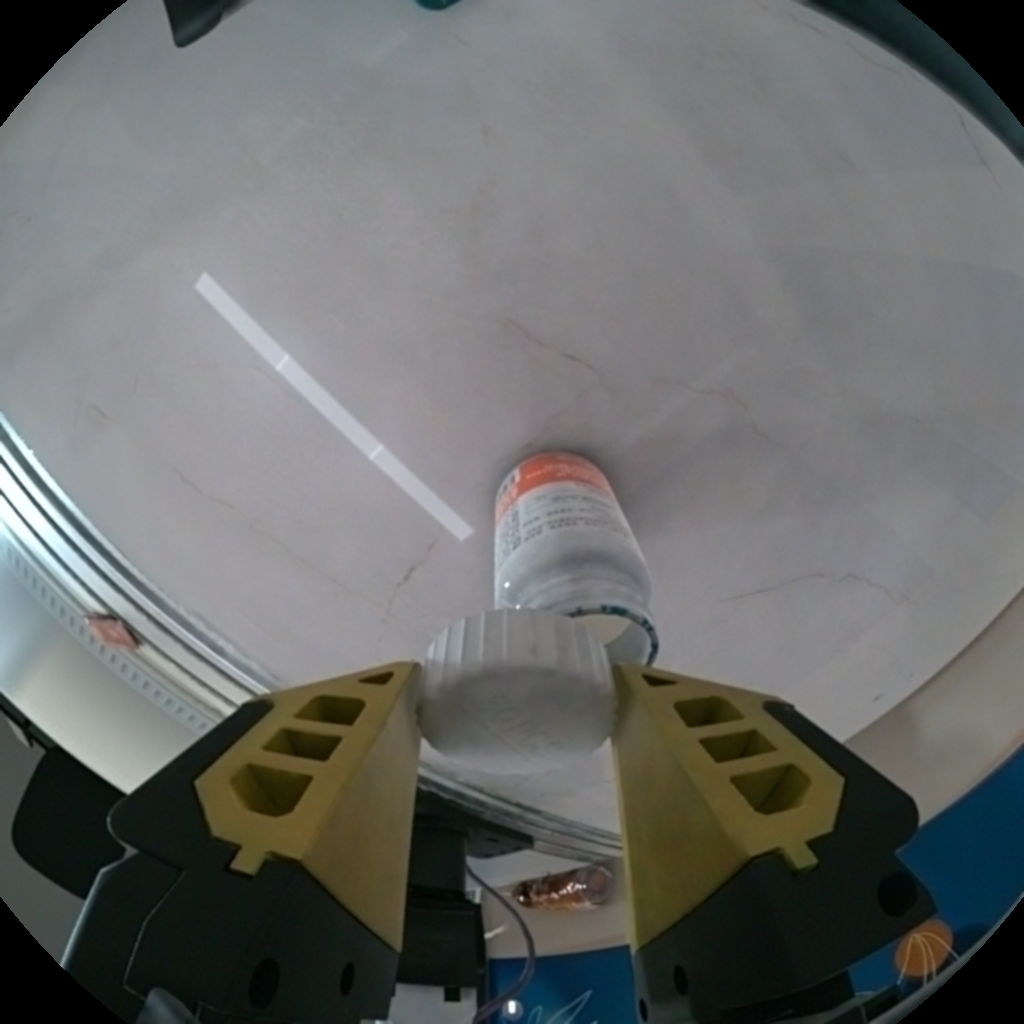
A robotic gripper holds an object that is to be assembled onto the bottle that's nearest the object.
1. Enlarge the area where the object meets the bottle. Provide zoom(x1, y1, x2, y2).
zoom(290, 420, 850, 980)
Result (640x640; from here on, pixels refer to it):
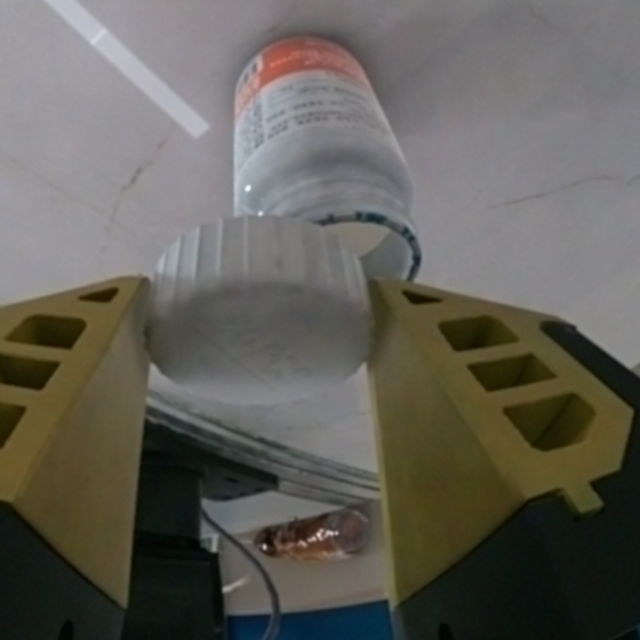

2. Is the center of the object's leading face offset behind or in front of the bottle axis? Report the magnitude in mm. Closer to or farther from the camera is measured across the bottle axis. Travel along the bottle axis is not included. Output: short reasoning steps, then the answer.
Leading end at (258, 292), bottle at (340, 276)
Gap along the axis ≈ 4.1 mm
Pushed straight on, it lands at (257, 276)
Its miss has a component of 10.6 px toward the viewer
Scale that way ≈ 3.05 px/mm
Offset = 10.6 / 3.05 = 3.5 mm
=> 3.5 mm in front

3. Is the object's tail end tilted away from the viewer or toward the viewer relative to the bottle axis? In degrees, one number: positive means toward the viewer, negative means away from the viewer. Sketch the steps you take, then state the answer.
Leading end at (258, 292)
10 mm back along its center line: (259, 332)
If it were straight, that would be at (260, 333)
The difference has a component of 1.2 px toward the viewer
At about 2.96 px/mm, that's 1.2 / 2.96 = 0.4 mm
Its tail end leans asin(0.4 / 10) = 2° that way, so its leading end points away from the viewer
=> +2

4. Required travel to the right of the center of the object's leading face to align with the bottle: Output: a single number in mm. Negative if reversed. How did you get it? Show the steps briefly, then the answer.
Leading end at (258, 292), bottle at (340, 276)
Gap along the axis ≈ 4.1 mm
Pushed straight on, it lands at (257, 276)
Its miss has a component of 82.1 px to the left
Scale that way ≈ 4.88 px/mm
Offset = 82.1 / 4.88 = 16.8 mm
=> +16.8

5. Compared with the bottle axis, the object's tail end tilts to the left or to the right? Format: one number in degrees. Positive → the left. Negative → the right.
+1

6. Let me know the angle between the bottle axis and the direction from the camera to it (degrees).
51

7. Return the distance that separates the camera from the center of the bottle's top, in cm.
10.7 cm

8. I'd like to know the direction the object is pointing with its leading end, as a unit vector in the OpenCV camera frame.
[-0.01, -0.47, 0.88]
